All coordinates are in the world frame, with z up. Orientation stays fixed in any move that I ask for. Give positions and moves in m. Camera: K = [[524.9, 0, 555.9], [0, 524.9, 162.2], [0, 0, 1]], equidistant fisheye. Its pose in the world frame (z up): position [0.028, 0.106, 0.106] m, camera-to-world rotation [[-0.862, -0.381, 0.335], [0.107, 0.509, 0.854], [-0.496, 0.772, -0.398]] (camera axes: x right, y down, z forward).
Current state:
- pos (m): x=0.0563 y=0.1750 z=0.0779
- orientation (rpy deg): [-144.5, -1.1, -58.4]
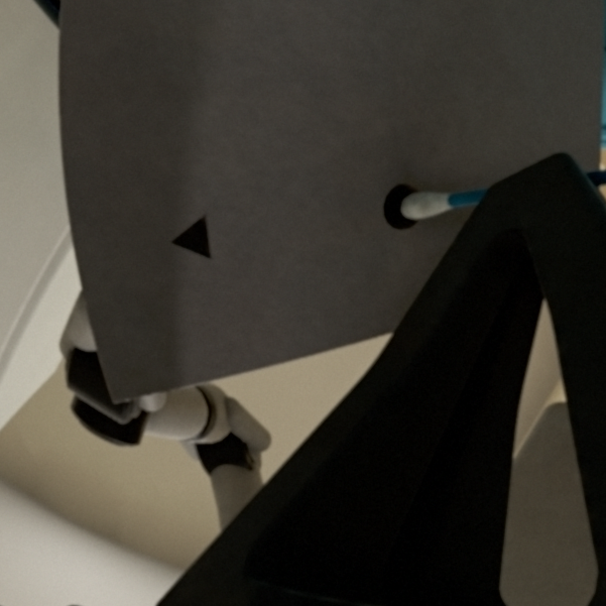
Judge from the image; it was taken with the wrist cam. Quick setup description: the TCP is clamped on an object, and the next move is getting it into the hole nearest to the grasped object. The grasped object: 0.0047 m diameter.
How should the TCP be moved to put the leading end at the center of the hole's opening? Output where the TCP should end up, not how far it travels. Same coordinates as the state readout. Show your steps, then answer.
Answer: Now at x=0.0563 y=0.1750 z=0.0779
Move by x=0.0003 y=-0.0001 z=0.0001
x: 0.0563 + 0.0003 = 0.0566
y: 0.1750 - 0.0001 = 0.1749
z: 0.0779 + 0.0001 = 0.0780
Answer: x=0.0566 y=0.1749 z=0.0780
